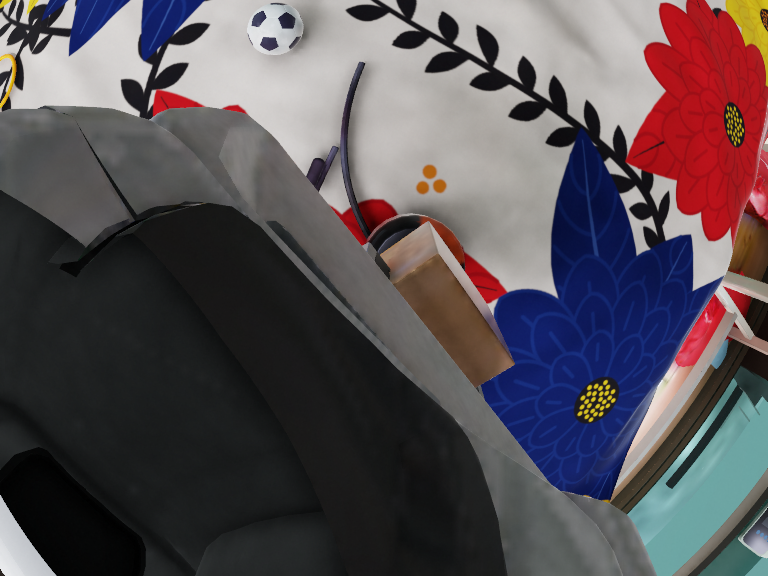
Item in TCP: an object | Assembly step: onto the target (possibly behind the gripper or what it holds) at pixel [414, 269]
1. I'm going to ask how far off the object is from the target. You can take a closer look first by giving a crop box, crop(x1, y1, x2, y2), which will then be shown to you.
crop(310, 190, 540, 420)
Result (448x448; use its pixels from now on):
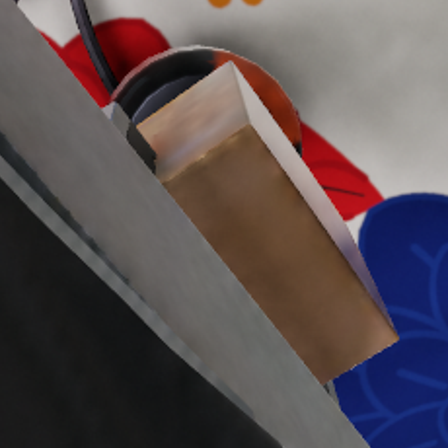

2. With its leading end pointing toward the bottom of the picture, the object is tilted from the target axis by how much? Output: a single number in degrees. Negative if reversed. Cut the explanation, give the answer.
-8

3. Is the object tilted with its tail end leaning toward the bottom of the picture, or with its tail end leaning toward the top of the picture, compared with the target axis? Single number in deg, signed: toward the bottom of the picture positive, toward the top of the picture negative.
+8

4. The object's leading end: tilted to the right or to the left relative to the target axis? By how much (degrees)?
Right, 5 degrees

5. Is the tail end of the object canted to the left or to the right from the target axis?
Left

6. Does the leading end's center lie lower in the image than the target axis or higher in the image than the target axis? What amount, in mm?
Lower, 11 mm

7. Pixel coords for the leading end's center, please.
(203, 206)

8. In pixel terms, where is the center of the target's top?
(202, 155)

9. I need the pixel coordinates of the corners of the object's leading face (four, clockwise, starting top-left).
(54, 184), (230, 58), (348, 227), (179, 332)

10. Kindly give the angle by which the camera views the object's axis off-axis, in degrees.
23 degrees

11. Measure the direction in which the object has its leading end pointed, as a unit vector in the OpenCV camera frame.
[0.05, -0.38, 0.93]

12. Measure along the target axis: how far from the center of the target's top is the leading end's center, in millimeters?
Can't tell exactly when looking along the axis: about 11 to 33 mm. A side view would help.

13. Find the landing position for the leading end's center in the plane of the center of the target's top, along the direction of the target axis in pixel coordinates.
(197, 192)

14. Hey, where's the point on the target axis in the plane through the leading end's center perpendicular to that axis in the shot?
(210, 166)

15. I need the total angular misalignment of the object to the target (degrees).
10 degrees
